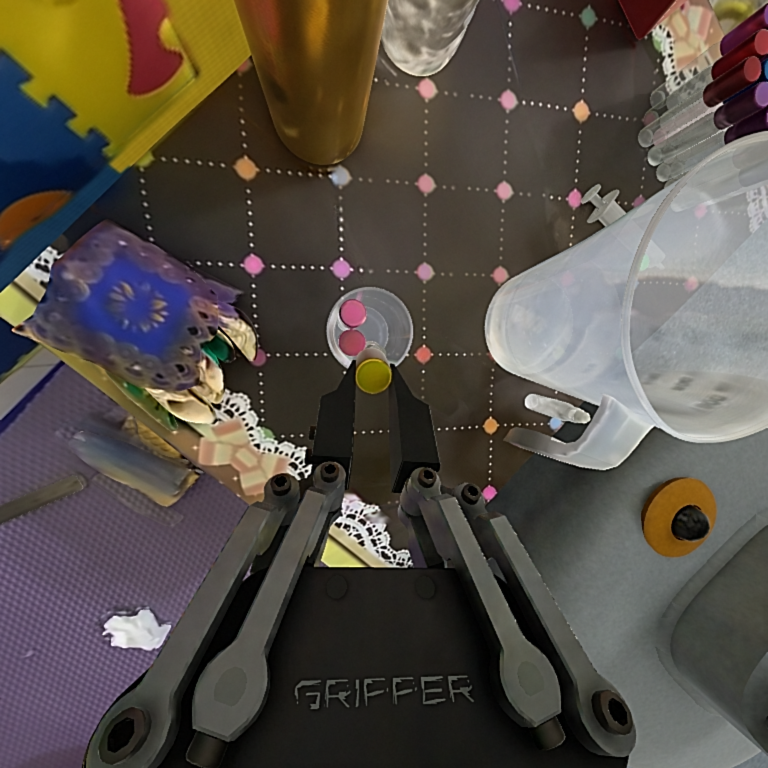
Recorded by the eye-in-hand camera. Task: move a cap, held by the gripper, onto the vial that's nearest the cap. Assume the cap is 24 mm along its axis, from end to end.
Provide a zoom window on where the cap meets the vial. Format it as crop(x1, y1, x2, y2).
crop(300, 300, 400, 400)
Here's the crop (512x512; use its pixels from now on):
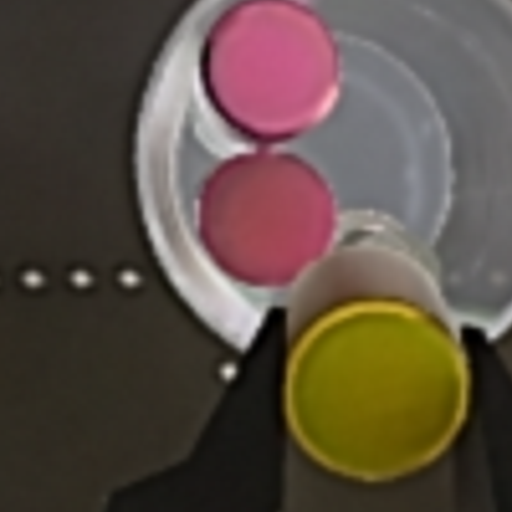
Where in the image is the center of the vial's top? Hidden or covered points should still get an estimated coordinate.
(392, 280)
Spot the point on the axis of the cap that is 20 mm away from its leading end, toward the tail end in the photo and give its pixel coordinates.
(374, 381)
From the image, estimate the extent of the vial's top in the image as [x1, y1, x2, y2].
[342, 230, 441, 330]
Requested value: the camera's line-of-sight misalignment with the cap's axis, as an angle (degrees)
14°
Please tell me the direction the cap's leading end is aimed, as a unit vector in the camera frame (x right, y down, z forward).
[-0.09, -0.31, 0.95]
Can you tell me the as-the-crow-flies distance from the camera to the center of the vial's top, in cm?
19.3 cm
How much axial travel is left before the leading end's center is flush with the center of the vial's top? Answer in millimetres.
Hard to tell when looking along the axis: probably 27 to 47 mm. A look from the side would help.
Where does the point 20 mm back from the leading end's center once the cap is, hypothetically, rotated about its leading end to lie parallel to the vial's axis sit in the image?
(391, 343)
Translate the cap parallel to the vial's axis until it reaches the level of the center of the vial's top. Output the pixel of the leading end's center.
(330, 305)
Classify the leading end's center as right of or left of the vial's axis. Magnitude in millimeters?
Left, 8 mm
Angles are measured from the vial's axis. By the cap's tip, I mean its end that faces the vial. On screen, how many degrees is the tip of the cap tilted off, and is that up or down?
10°, up
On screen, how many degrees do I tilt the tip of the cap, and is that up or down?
10°, down
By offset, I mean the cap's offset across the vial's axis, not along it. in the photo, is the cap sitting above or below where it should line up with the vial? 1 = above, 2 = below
2
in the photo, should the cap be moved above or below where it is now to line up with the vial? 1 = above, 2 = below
1
